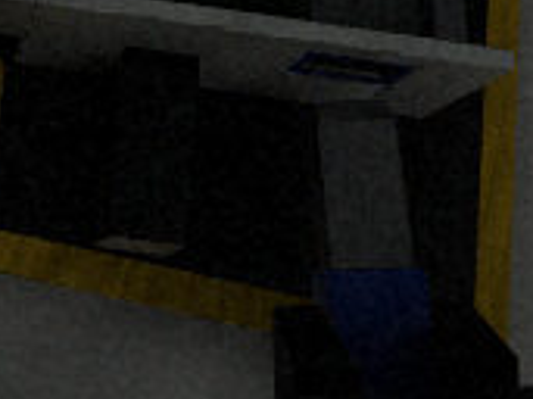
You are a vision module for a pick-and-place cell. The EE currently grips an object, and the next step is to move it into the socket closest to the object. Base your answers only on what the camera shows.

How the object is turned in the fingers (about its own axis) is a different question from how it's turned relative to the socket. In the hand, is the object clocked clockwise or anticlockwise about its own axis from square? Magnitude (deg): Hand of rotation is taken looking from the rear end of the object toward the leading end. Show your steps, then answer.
Across its leading end, its midline runs from (310, 104) to (382, 102)
Square in the fingers, that would run from (310, 105) to (383, 102)
So it's rolled about 0°
So: 0 deg
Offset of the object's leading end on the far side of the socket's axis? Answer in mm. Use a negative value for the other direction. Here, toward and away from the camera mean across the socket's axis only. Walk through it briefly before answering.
Leading end at (346, 103), socket at (351, 70)
Gap along the axis ≈ 6.0 mm
Pushed straight in, it lands at (347, 64)
Its miss has a component of 5.4 px nearer to the camera
Scale that way ≈ 1.66 px/mm
Offset = 5.4 / 1.66 = 3.3 mm
So: -3.3
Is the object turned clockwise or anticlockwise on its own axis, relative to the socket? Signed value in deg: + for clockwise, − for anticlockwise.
-5
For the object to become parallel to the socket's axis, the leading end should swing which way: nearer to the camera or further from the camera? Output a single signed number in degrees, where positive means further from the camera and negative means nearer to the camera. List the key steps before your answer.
If it were straight, the object would be seen about 77° from end-on
It's seen about 83° from end-on
Its rear end leans 83 - 77 = 6° further from the camera, so its leading end points nearer to the camera
So: 6
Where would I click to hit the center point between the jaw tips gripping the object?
(372, 364)
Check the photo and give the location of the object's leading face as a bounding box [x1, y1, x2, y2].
[305, 98, 389, 108]
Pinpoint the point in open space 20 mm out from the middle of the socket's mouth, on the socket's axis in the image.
(350, 205)
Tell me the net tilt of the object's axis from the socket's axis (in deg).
9 deg
